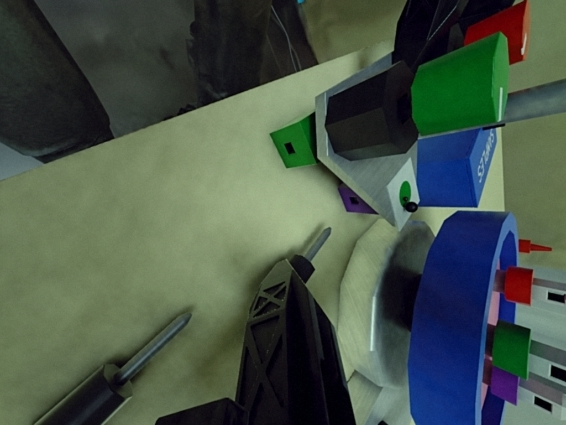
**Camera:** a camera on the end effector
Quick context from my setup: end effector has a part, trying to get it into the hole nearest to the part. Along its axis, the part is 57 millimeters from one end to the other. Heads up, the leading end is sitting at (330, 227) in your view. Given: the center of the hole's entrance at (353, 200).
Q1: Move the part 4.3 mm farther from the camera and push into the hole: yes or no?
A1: No. Tilt the part's back end 4° left, pivoting on its leading end. Then make that move, and guide it straight in.
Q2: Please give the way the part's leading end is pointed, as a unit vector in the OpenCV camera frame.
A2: [0.61, -0.64, 0.47]
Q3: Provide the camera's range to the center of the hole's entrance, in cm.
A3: 15.8 cm
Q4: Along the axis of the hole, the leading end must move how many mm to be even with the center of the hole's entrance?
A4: 33.1 mm
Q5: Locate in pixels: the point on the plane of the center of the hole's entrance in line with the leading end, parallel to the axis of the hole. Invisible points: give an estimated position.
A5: (356, 198)
